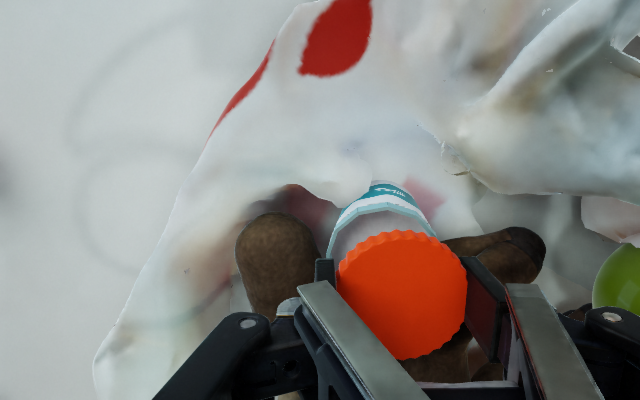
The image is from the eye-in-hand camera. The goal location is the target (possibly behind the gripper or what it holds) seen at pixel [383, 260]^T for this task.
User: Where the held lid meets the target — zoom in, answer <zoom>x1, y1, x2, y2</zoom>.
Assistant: <zoom>270, 120, 550, 400</zoom>
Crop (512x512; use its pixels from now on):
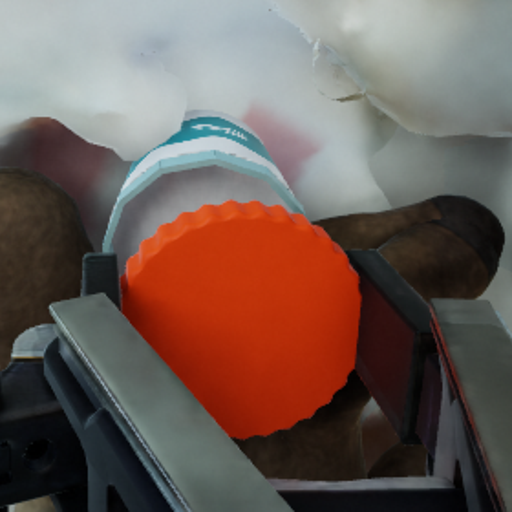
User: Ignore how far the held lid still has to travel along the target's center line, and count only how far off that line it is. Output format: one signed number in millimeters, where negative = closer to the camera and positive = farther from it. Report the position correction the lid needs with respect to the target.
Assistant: -9.0
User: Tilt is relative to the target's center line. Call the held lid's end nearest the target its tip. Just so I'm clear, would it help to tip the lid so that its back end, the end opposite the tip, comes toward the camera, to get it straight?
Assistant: No
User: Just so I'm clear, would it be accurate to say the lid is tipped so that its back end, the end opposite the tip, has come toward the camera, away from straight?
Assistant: Yes
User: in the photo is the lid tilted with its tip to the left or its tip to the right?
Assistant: left
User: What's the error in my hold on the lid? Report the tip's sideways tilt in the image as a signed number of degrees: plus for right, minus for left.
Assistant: -7°
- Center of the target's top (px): [206, 257]
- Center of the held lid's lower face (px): [233, 313]
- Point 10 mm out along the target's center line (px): [208, 279]
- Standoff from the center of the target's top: 9.1 mm
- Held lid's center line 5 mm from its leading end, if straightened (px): [235, 326]
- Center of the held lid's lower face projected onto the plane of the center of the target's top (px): [230, 292]
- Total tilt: 7°
